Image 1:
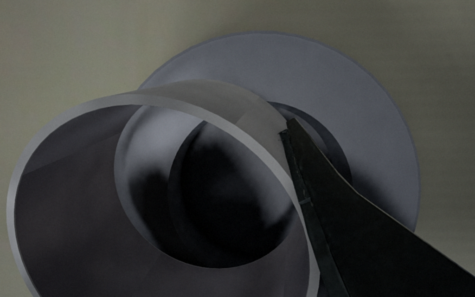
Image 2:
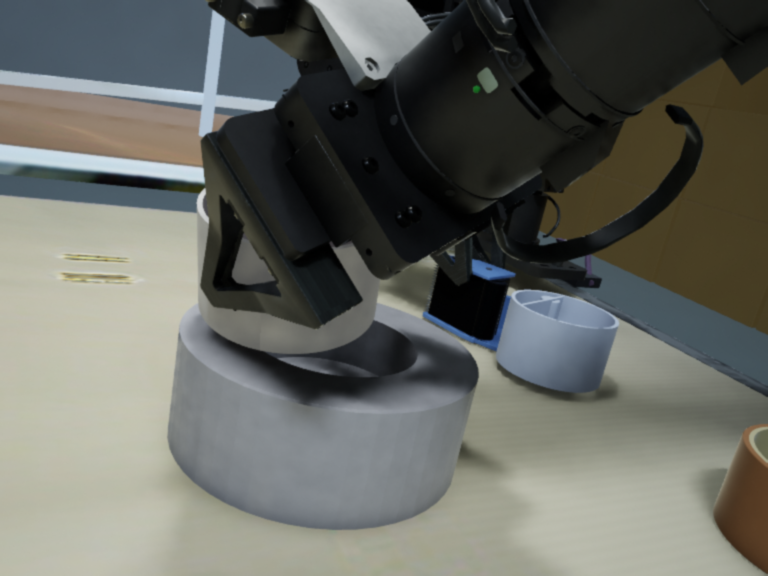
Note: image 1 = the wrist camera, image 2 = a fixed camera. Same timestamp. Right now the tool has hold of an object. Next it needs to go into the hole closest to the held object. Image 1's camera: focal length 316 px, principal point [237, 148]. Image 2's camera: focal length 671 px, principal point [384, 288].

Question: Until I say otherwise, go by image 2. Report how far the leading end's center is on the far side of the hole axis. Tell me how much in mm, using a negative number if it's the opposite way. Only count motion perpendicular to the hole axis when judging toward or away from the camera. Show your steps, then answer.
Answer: Image 2: leading end at [288, 301], hole at [333, 338]
Image 1: leading end at [204, 184], hole at [259, 194]
Let g be the gap along the axis, d the offset away from image 2's camera, and s the offset to the right in image 2
s ≈ -23.4 mm
In image 2 it looks 13.2 mm out along the axis: 0.93 g + 0.37 d + 0.01 s = 13.2
In image 1 it looks -8.0 mm out along the axis: 0.23 g - 0.81 d + 0.54 s = -8.0
Solving: g = 15.0 mm, d = -1.5 mm
=> -1.5
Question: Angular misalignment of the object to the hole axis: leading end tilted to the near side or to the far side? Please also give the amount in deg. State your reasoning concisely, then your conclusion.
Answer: If it were straight, the object would be seen about 71° from end-on
It's seen about 57° from end-on
Its rear end leans 71 - 57 = 14° to the near side, so its leading end points to the far side
=> 14° to the far side
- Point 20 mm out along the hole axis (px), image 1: [262, 206]
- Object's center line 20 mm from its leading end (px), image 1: [188, 207]
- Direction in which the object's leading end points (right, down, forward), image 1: [0.17, -0.28, 0.95]
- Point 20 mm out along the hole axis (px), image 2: [340, 298]
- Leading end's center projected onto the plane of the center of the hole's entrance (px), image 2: [283, 331]
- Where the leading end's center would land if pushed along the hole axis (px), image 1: [208, 177]
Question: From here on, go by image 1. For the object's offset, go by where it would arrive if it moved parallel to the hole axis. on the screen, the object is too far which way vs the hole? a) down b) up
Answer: b
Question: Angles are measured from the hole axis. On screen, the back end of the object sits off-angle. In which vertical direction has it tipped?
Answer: Down
